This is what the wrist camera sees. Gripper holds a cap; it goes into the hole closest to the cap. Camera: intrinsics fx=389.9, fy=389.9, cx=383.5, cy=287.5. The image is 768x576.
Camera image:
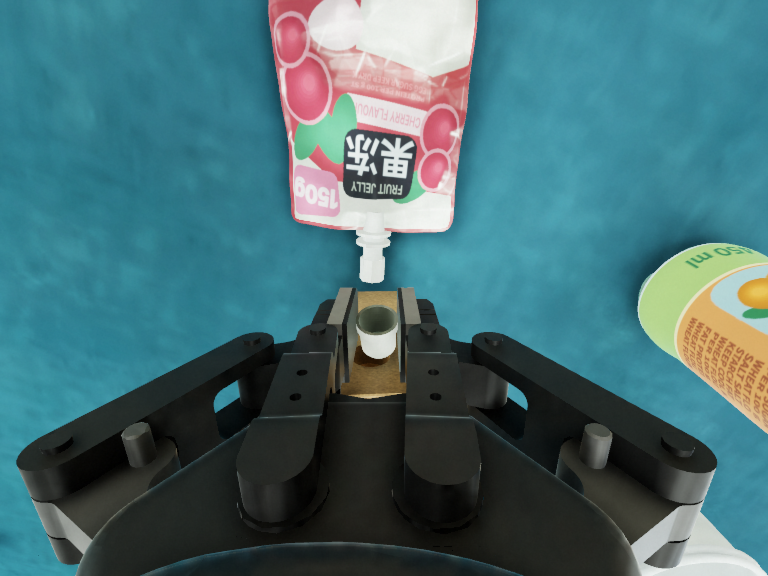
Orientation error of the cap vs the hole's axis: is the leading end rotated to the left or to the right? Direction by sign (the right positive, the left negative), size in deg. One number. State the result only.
4
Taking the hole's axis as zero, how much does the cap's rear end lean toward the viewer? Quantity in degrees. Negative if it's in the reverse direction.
17
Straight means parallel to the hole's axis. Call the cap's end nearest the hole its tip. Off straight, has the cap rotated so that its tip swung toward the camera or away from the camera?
Away from the camera
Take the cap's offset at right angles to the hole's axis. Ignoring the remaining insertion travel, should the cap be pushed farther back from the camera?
No.
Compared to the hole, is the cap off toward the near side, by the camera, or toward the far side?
Toward the far side, 2.9 mm.
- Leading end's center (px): x=379, y=347
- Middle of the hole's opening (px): x=370, y=354
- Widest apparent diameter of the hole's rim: 40 px
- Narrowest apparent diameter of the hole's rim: 23 px
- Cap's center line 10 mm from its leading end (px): x=377, y=331
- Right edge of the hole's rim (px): x=390, y=355
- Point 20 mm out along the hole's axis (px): x=371, y=312
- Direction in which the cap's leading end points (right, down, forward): [0.04, 0.75, 0.65]
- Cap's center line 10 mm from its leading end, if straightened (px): x=379, y=326
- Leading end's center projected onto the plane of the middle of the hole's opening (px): x=378, y=351
